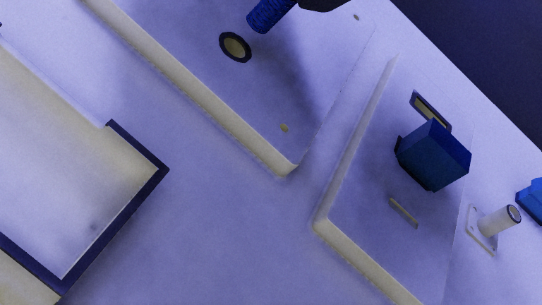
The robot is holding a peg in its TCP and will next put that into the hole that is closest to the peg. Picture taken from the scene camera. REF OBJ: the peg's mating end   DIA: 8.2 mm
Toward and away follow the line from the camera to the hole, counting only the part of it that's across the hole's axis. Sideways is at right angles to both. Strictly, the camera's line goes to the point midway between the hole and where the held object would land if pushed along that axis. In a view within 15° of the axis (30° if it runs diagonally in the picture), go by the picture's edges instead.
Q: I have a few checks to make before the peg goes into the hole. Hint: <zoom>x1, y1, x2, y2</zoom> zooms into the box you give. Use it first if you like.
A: <zoom>190, 0, 300, 110</zoom>
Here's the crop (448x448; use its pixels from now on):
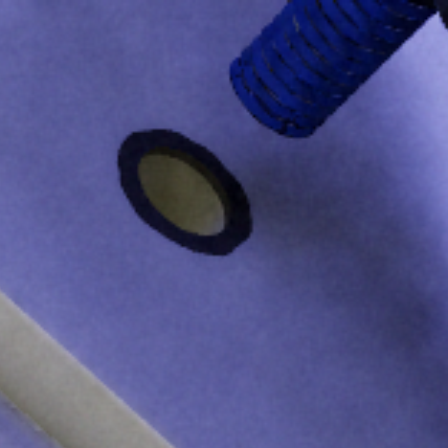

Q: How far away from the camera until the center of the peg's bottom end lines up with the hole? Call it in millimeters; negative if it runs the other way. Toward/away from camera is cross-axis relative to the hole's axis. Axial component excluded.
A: +1.6

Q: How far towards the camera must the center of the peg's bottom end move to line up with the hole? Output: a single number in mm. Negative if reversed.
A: -1.6

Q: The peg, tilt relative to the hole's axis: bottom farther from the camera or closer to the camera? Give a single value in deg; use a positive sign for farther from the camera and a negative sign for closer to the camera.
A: -2

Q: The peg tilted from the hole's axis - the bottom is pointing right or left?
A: Left

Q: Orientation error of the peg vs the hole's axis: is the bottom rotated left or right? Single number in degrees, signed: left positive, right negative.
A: +3
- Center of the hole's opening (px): (185, 191)
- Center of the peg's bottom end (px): (272, 97)
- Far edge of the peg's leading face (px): (290, 76)
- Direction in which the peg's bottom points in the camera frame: [-0.62, 0.47, 0.63]
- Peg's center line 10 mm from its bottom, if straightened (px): (347, 10)
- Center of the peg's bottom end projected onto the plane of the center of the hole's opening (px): (181, 203)
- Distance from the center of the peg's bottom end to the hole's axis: 1.7 mm
